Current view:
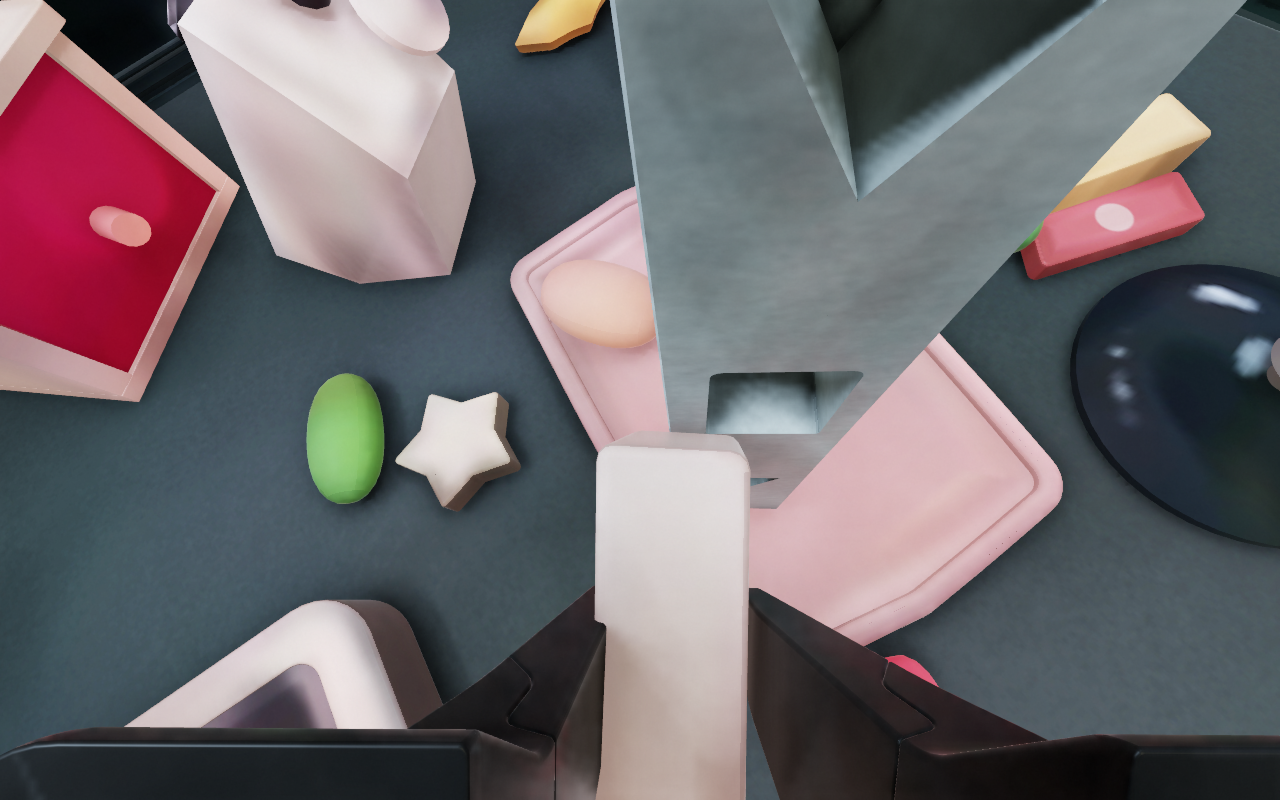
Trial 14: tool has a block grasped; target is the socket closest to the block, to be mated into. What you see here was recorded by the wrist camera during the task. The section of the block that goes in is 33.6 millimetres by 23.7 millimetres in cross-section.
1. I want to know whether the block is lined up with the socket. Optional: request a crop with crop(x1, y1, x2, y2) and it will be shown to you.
crop(380, 110, 1070, 800)
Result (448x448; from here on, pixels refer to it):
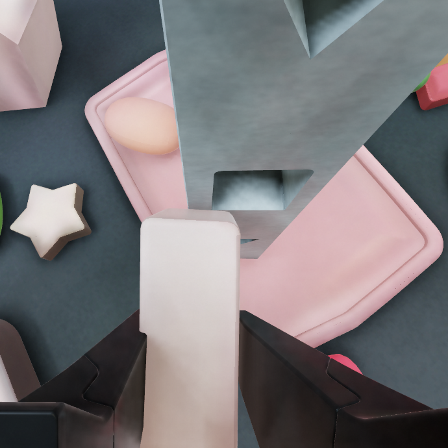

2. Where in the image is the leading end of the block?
x=193, y=212

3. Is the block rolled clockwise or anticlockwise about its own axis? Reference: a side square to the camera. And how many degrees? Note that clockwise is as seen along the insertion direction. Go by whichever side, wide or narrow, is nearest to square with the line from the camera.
3.8° anticlockwise

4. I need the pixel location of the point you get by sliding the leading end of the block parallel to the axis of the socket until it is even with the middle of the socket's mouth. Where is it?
x=193, y=185

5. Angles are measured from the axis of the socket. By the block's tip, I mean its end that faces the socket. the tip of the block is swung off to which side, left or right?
right

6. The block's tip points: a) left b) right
b

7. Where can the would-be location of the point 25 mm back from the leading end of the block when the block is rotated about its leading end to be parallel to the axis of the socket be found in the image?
x=192, y=308

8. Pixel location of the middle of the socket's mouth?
x=254, y=193

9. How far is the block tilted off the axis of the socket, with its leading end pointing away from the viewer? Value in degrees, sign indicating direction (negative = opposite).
-21.5

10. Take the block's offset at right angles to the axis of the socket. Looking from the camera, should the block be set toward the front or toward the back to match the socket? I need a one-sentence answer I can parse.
It should be set toward the back.

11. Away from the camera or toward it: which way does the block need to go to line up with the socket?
away

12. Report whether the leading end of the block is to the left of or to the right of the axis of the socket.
Left

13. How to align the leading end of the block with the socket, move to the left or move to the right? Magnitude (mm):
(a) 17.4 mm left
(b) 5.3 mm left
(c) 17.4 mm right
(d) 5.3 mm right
c

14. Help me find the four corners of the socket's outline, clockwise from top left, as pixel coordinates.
x=214, y=170, x=316, y=169, x=284, y=210, x=211, y=210

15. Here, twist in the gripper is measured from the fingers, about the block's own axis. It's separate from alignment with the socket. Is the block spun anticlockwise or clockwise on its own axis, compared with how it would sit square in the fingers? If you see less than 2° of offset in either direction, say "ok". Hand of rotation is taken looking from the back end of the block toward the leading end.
Anticlockwise

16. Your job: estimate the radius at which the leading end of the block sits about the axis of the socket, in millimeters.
18.8
